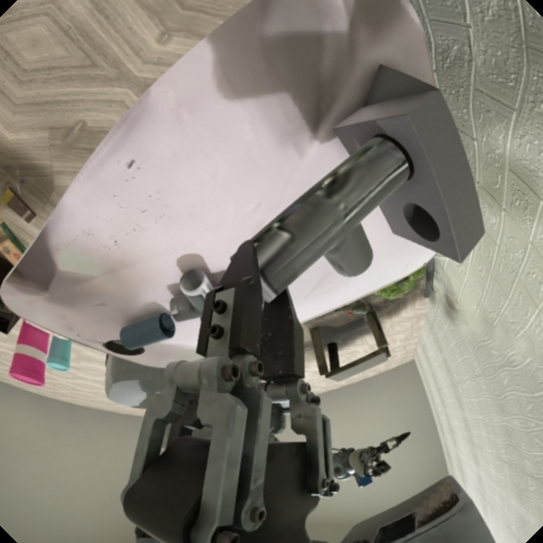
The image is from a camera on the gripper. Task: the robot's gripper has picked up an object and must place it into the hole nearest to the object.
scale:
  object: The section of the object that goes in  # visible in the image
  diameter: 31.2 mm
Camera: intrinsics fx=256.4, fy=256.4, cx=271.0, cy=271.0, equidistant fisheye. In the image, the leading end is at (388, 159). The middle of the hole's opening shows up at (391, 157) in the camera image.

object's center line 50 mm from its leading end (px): (329, 210)
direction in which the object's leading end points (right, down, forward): [0.75, -0.66, -0.03]
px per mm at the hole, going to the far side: 0.9
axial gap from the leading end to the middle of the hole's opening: 0.4 mm
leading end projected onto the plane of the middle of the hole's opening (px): (389, 159)
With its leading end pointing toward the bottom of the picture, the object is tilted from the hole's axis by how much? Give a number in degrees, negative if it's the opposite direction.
0.3
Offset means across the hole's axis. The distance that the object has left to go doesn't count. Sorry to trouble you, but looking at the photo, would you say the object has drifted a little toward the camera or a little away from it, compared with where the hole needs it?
away
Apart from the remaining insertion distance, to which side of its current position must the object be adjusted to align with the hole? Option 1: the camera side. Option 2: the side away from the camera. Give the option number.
1
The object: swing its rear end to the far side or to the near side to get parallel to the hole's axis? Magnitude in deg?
far side, 1.3°
